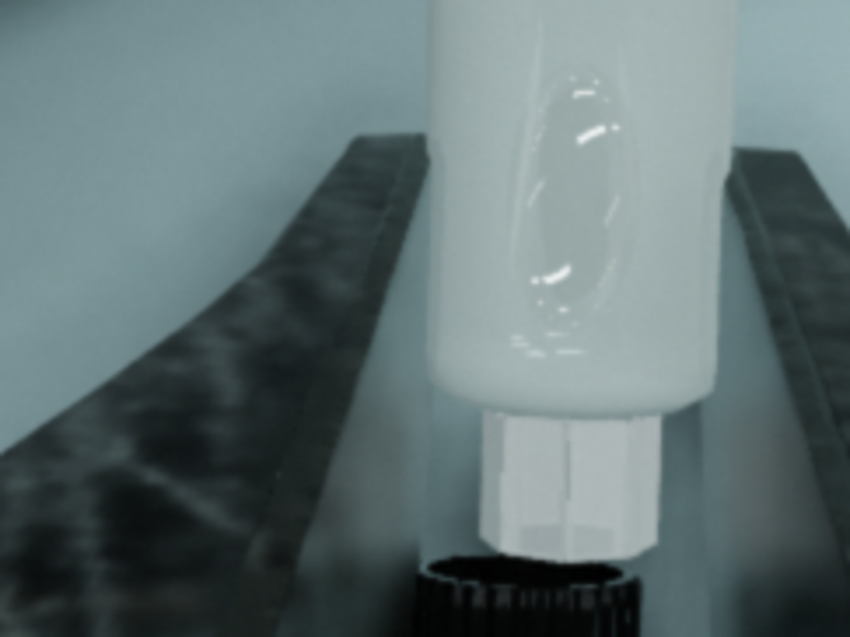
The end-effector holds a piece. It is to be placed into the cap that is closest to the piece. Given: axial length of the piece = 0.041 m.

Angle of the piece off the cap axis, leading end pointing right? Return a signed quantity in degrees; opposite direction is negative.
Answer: +1

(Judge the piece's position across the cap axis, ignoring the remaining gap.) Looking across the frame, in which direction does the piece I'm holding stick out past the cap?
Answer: To the right.

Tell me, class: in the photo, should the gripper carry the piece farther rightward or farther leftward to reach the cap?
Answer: It should carry it farther leftward.

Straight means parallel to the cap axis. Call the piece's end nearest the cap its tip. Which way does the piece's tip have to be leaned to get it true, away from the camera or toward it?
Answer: Toward

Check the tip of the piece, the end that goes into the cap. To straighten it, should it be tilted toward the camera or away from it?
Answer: Toward the camera
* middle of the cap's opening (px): (525, 570)
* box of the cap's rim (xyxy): [426, 555, 624, 587]
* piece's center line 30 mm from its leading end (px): (581, 105)
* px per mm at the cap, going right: 14.4
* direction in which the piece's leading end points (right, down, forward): [-0.03, 0.99, 0.11]
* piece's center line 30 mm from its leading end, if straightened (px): (586, 107)
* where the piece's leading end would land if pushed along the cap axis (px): (567, 571)
